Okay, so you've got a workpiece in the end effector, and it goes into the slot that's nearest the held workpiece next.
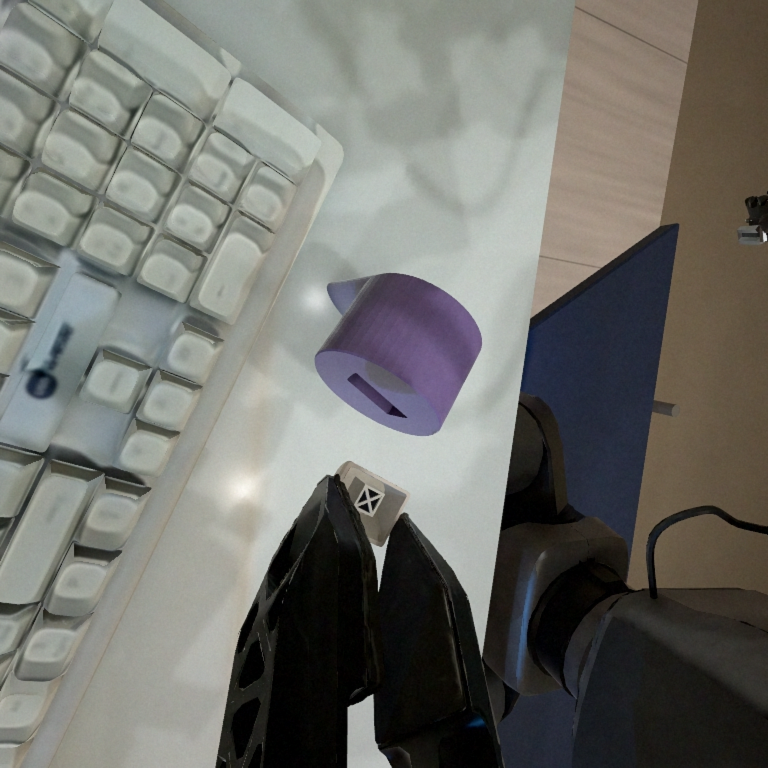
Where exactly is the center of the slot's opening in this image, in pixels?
(375,396)

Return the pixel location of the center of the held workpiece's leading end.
(375,473)

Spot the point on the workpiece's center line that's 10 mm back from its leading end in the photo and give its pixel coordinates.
(358,504)

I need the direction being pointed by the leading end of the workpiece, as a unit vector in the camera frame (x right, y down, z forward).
[0.48, -0.86, 0.14]

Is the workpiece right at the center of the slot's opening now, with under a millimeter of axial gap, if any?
No

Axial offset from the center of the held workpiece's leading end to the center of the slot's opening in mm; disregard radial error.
23.3 mm

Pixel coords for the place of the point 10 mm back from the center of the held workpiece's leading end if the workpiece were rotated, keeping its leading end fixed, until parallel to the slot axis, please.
(358,504)

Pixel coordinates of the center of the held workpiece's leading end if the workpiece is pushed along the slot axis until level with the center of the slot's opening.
(411,409)

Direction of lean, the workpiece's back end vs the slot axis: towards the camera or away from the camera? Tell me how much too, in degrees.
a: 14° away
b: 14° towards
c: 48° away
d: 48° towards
a

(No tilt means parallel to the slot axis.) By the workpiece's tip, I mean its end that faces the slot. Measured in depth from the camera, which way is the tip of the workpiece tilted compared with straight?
Toward the camera

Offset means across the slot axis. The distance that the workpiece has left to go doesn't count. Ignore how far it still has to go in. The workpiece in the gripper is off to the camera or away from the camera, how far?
To the camera, 6.8 mm.

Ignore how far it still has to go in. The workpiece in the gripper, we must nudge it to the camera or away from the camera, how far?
Away from the camera, 6.8 mm.

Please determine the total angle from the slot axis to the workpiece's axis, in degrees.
14°
